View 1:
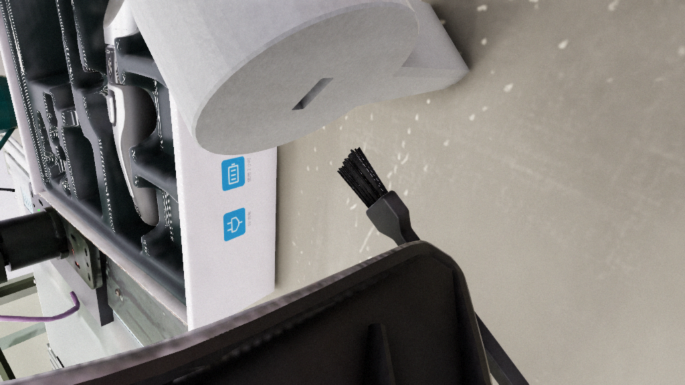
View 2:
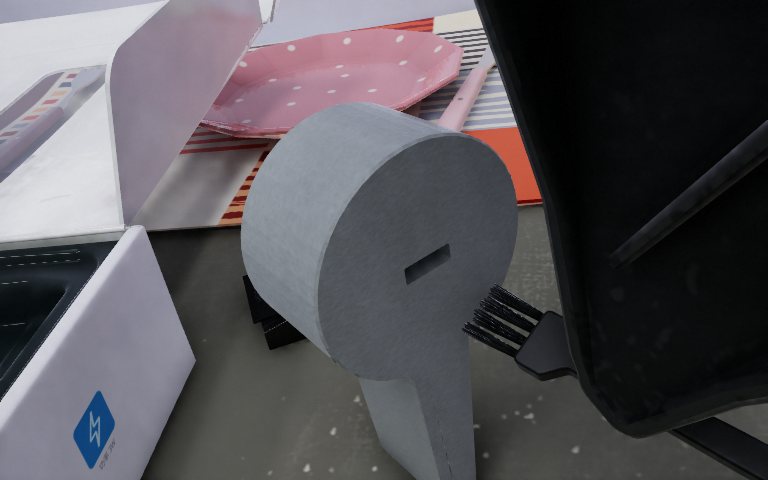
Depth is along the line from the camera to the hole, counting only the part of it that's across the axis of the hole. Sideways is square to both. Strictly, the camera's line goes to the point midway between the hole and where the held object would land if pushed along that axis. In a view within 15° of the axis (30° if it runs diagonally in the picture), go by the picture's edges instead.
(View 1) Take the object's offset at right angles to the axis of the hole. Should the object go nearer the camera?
Yes
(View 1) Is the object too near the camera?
No
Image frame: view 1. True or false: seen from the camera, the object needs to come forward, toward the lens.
True
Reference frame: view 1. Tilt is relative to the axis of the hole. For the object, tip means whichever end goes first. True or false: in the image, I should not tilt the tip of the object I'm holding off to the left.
True
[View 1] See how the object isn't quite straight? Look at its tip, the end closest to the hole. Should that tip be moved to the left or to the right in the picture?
Right
